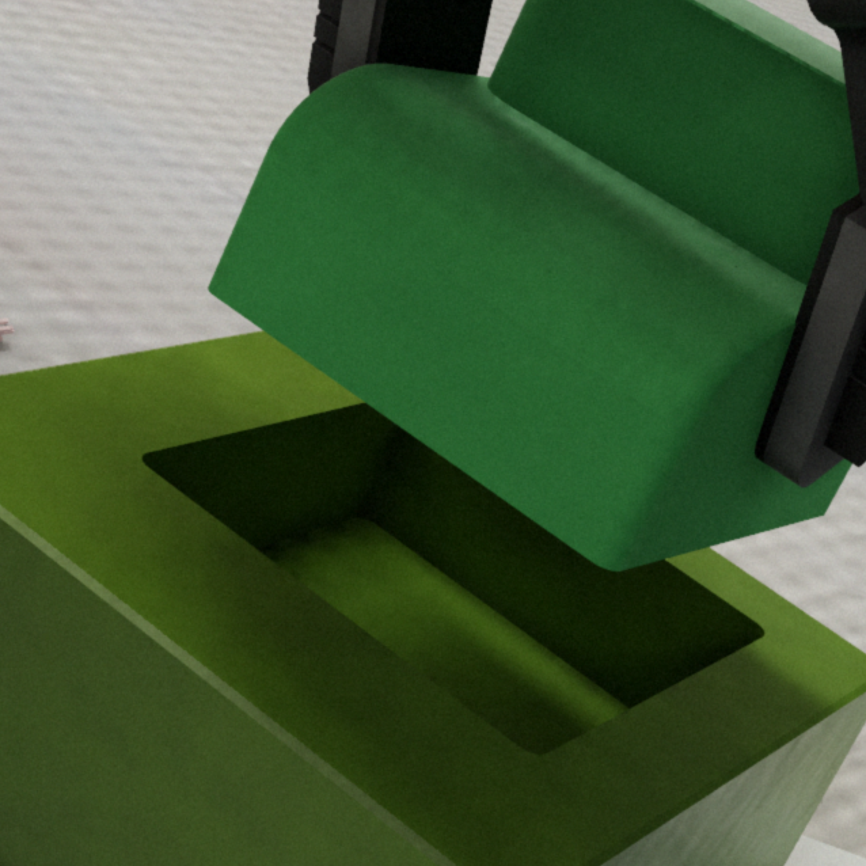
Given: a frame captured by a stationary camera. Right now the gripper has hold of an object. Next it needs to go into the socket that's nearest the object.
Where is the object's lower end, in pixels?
x=531, y=405

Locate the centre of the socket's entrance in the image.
x=469, y=549

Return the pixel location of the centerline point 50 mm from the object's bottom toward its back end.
x=706, y=50

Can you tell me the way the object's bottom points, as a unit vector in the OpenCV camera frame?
[-0.42, 0.86, 0.30]

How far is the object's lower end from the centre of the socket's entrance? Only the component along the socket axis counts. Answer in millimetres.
24.6 mm

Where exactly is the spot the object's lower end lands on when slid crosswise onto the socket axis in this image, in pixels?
x=542, y=393

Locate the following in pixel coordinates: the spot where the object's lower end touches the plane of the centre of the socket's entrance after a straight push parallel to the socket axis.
x=457, y=563

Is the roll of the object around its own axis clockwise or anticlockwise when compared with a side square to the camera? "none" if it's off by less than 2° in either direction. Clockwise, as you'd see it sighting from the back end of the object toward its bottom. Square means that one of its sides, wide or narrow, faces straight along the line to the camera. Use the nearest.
clockwise

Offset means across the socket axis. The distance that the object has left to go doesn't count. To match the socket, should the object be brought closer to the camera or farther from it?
Farther

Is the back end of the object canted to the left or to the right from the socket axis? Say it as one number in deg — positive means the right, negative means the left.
1

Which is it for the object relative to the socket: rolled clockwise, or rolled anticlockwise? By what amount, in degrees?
clockwise, 2°

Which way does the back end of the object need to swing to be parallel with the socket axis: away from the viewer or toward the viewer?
toward

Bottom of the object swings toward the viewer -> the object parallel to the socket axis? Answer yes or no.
no
